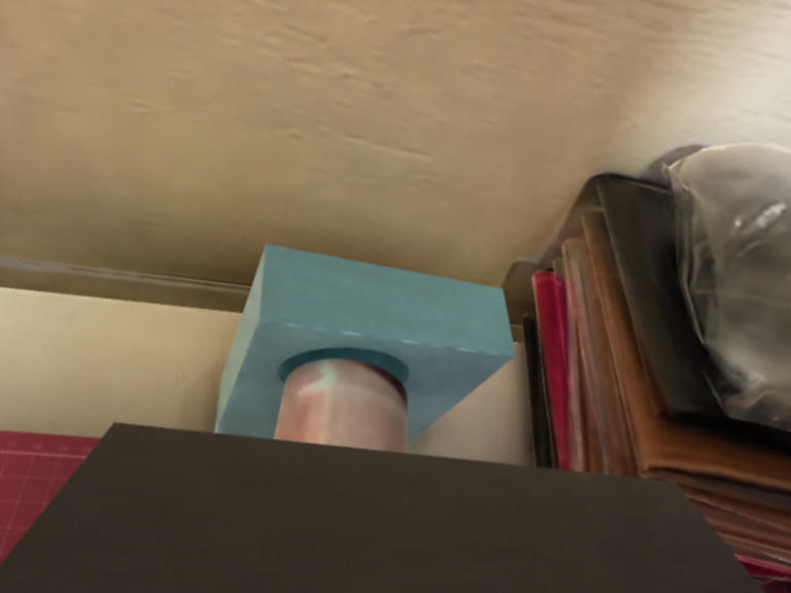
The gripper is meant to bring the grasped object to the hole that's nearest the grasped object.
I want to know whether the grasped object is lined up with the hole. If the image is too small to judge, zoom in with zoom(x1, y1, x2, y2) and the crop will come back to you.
zoom(200, 280, 470, 550)
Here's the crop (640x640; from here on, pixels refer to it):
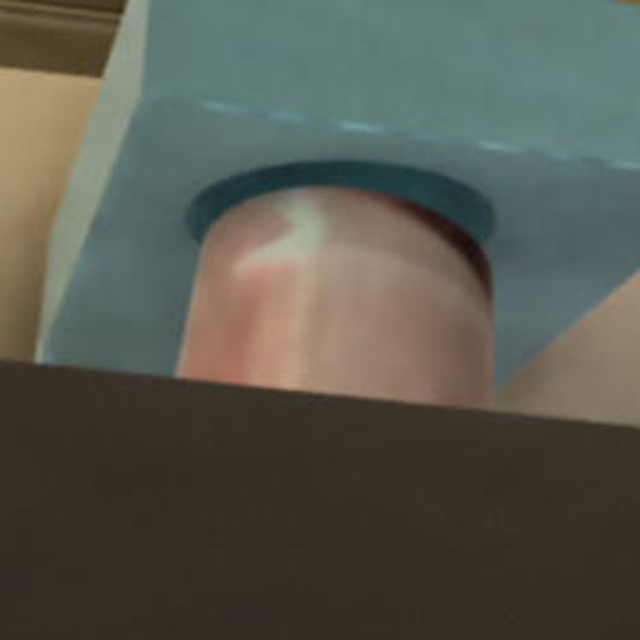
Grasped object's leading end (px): [348, 270]
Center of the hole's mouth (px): [343, 224]
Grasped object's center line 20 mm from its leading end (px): [336, 384]
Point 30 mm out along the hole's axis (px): [344, 416]
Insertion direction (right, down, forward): [-0.06, -0.84, 0.54]
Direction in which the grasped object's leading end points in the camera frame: [0.02, -0.67, 0.74]
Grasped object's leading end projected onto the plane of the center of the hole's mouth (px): [347, 223]
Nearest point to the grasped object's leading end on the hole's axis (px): [343, 271]
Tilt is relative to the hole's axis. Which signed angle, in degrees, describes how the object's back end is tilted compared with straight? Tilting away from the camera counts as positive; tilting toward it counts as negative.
-14°
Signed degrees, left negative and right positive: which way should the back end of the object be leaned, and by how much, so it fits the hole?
+5°
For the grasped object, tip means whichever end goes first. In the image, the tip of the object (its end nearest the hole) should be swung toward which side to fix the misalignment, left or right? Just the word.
left
